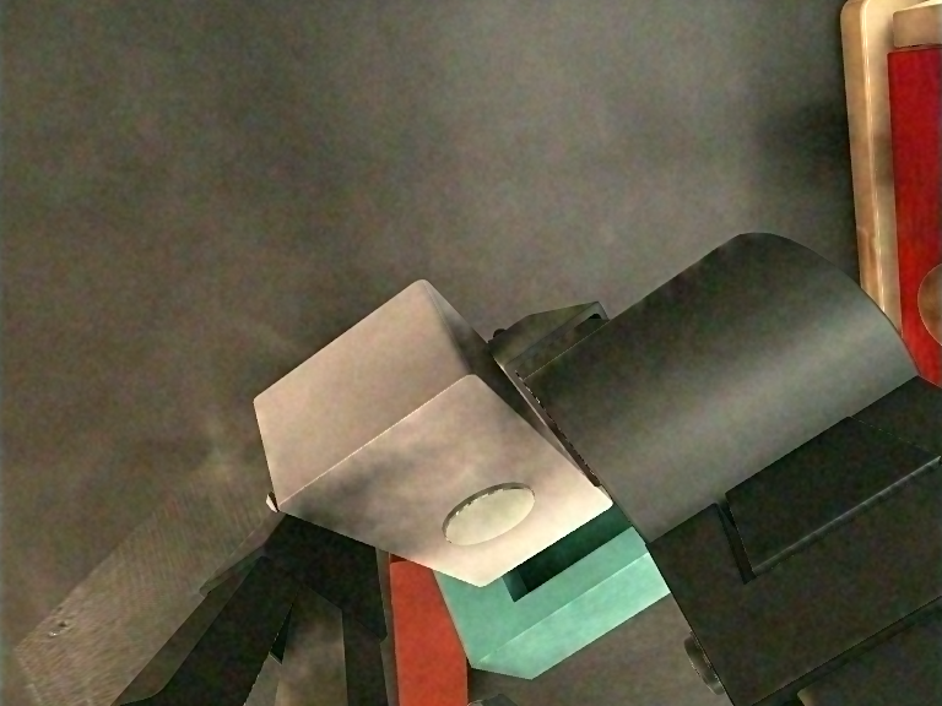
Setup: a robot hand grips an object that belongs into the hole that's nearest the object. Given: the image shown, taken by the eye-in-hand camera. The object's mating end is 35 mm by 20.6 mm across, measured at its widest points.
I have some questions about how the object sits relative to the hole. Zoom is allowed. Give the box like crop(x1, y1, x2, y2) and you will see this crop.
crop(350, 246, 810, 706)
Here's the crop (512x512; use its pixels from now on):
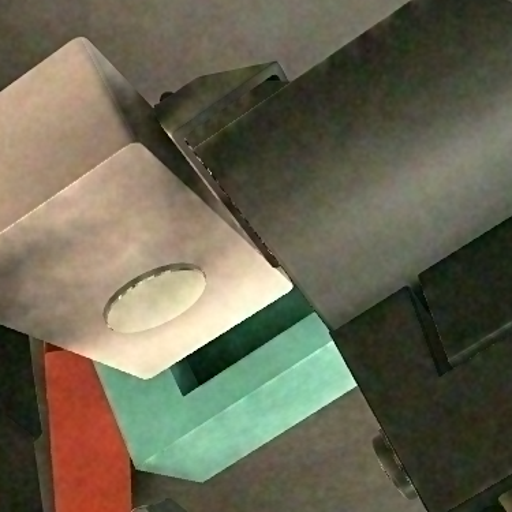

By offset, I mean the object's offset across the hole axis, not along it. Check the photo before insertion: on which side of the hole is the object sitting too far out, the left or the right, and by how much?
The right, 1.9 mm

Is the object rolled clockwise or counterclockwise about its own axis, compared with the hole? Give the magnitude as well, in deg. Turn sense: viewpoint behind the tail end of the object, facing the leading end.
1° clockwise

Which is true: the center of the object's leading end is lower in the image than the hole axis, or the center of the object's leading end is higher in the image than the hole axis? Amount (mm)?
1.3 mm lower

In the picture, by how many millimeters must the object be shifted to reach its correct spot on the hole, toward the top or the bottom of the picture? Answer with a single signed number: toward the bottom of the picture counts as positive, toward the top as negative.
-1.3 mm

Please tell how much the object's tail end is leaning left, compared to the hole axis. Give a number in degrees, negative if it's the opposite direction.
0

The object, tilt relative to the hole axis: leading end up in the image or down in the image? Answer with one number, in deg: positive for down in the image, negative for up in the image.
-1

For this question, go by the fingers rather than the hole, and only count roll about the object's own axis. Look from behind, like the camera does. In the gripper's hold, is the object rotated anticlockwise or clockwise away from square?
It's rotated clockwise by 2 degrees.

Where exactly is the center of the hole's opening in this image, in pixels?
(226, 312)

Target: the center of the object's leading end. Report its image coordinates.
(197, 290)

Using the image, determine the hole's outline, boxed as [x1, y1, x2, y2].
[144, 232, 317, 397]

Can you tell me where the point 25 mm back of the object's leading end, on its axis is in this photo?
(143, 254)

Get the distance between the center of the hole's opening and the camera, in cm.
17.7 cm

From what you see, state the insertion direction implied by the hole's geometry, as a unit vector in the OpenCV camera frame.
[0.44, 0.45, 0.77]

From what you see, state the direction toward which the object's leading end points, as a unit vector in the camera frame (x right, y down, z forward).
[0.45, 0.44, 0.78]

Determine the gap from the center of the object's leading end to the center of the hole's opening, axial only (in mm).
22.1

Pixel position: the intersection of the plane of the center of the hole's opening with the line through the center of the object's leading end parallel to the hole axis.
(234, 317)

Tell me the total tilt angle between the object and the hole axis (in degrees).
1
